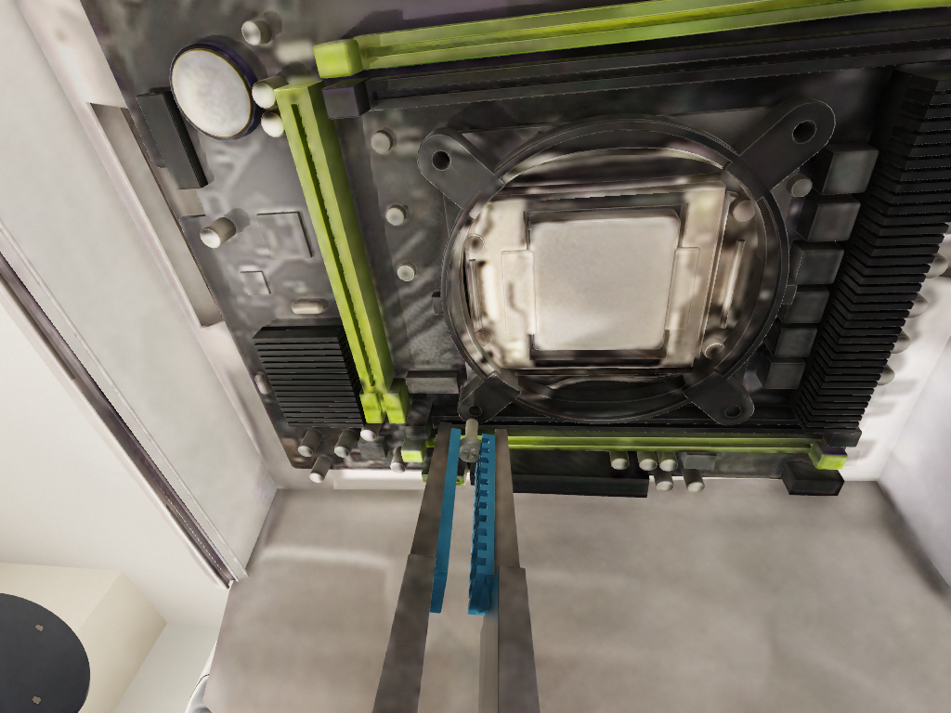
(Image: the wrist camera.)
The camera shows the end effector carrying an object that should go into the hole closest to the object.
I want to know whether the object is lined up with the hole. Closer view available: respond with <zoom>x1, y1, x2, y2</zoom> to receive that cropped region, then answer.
<zoom>420, 380, 520, 480</zoom>
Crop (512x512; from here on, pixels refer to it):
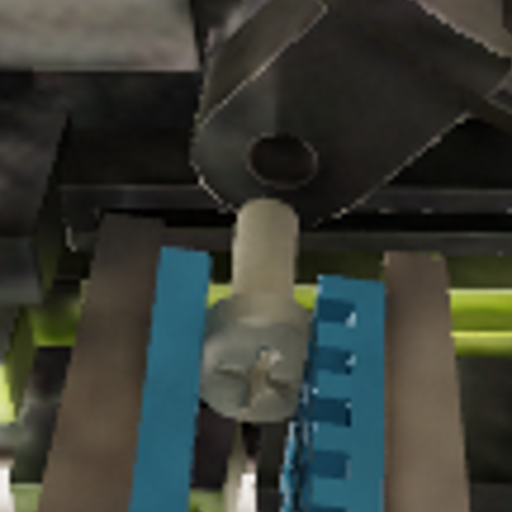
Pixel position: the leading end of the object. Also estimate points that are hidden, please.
(267, 218)
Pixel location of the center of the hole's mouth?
(281, 161)
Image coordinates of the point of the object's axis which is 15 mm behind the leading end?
(256, 376)
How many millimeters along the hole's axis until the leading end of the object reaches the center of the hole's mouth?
2.1 mm
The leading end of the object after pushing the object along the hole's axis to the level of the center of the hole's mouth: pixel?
(271, 197)
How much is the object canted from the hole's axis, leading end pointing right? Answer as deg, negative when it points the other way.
-4
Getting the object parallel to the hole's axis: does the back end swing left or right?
Left
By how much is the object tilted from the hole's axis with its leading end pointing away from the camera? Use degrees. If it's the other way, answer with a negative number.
6
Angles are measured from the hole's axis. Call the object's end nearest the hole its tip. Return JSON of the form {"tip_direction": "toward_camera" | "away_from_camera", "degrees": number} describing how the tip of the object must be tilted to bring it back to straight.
{"tip_direction": "toward_camera", "degrees": 6}
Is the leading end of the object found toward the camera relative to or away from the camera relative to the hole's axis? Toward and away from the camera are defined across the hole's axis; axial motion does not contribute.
Away
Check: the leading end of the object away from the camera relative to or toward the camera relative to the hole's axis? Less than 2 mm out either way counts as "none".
Away
